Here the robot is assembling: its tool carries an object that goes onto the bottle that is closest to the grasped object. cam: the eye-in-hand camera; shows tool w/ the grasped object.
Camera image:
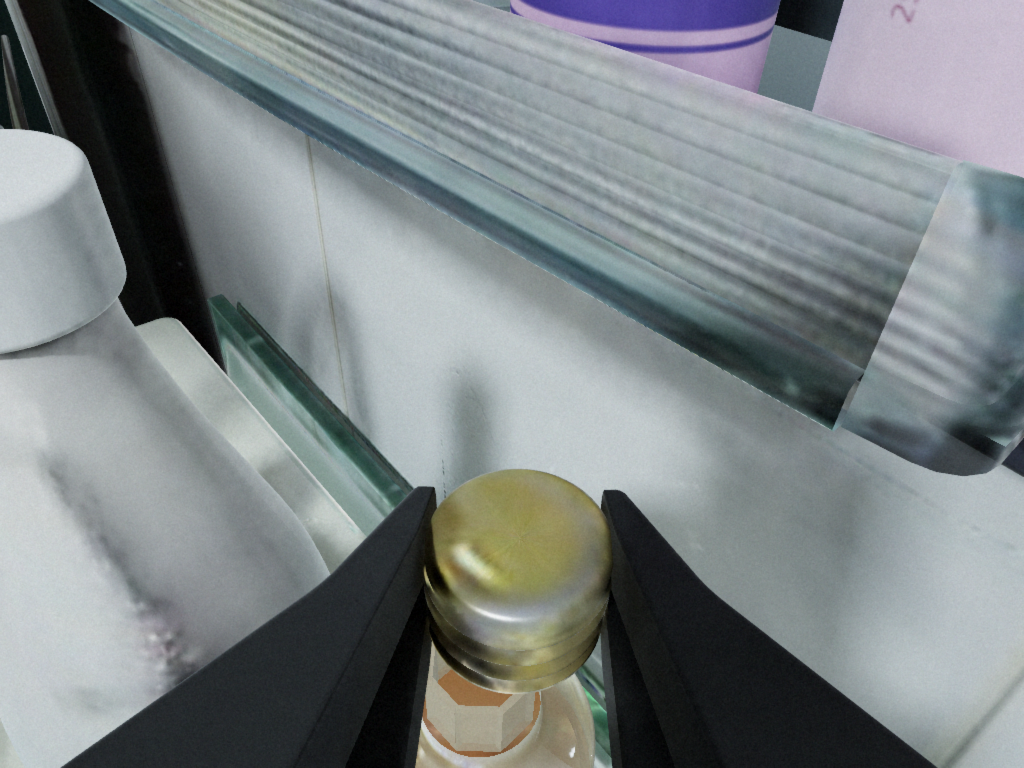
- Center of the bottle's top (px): (481, 659)
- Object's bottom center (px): (514, 606)
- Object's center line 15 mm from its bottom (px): (517, 550)
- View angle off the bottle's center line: 29°
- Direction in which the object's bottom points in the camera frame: [-0.02, 0.71, 0.70]
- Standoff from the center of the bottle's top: 26.7 mm
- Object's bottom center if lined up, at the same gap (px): (482, 570)
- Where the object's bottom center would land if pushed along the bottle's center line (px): (509, 695)
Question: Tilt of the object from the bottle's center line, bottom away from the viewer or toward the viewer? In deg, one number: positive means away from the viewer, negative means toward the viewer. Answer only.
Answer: 4
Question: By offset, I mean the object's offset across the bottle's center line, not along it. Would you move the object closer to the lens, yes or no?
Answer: No
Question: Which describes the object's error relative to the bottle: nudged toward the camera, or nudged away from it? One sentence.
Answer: It's nudged toward the camera.
